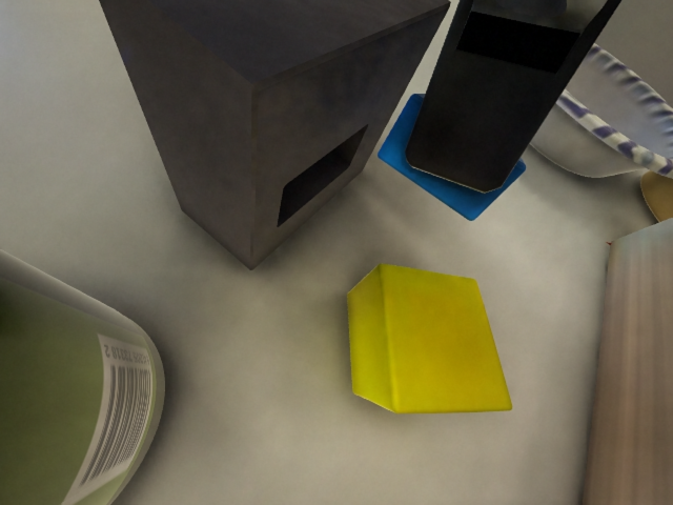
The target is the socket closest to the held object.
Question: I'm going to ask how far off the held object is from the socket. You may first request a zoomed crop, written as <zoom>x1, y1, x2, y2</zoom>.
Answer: <zoom>200, 0, 540, 340</zoom>
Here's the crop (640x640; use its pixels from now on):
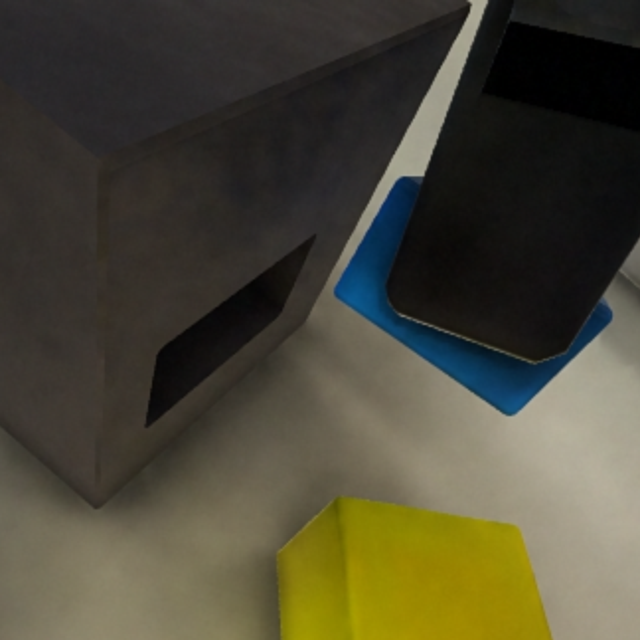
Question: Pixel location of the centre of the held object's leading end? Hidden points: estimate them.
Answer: (391, 227)
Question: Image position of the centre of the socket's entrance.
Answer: (233, 329)
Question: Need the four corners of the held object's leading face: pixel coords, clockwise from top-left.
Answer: (398, 172), (442, 173), (387, 261), (328, 295)
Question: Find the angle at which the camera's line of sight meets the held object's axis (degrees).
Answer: 81
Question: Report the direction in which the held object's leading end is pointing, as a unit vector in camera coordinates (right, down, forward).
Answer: [-0.80, -0.60, 0.09]
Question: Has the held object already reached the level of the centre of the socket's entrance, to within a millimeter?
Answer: No
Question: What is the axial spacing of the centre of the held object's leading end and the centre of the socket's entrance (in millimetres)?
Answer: 9
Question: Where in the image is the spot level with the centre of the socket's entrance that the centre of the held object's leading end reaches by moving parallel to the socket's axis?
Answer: (344, 190)
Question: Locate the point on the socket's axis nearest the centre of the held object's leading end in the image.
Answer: (278, 366)
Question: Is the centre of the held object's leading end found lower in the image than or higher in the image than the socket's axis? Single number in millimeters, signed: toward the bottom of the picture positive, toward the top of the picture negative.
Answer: -26
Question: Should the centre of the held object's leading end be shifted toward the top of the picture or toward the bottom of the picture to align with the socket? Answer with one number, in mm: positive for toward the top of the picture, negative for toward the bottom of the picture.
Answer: -26
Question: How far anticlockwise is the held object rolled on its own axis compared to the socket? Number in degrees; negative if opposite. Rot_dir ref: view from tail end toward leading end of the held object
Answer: -19
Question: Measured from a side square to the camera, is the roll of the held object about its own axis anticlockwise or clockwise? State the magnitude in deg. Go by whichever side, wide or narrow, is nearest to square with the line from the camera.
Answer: 10° anticlockwise
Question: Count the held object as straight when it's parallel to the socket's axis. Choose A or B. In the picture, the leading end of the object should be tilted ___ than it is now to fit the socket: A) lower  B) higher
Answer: B
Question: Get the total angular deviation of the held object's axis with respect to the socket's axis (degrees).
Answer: 4
